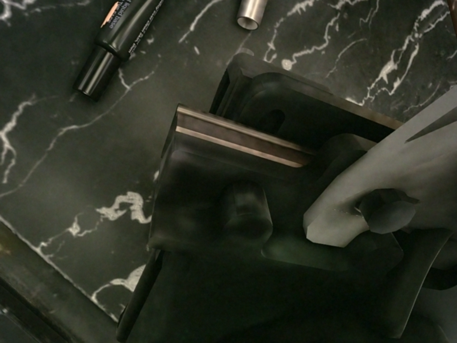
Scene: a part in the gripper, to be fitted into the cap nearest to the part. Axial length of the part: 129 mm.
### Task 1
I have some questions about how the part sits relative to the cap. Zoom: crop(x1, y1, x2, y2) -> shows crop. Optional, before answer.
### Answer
crop(200, 0, 300, 100)
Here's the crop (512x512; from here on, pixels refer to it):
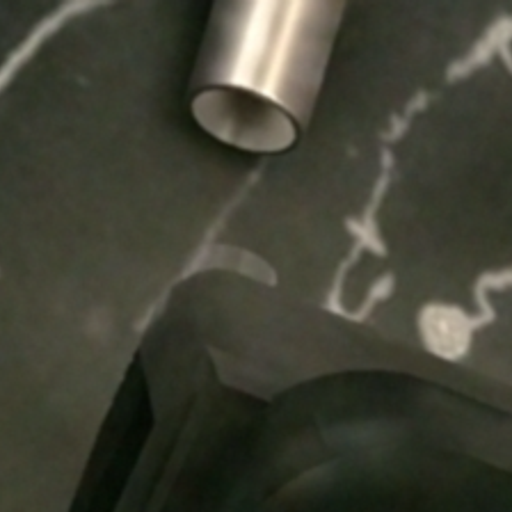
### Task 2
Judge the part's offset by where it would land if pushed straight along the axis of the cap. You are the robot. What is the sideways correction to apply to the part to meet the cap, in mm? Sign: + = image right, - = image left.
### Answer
-3.5 mm
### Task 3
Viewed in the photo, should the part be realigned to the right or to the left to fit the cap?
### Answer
Left
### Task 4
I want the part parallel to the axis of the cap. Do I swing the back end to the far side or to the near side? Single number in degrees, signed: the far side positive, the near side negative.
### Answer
+6
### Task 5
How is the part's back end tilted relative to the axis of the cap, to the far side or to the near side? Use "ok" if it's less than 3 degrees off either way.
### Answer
near side
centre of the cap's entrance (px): (243, 121)
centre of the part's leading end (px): (230, 270)
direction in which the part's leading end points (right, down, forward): [0.23, -0.96, 0.13]
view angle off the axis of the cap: 64 degrees
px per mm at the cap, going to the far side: 4.4
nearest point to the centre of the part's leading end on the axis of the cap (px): (200, 261)
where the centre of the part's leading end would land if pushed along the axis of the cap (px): (273, 130)
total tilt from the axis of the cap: 7 degrees
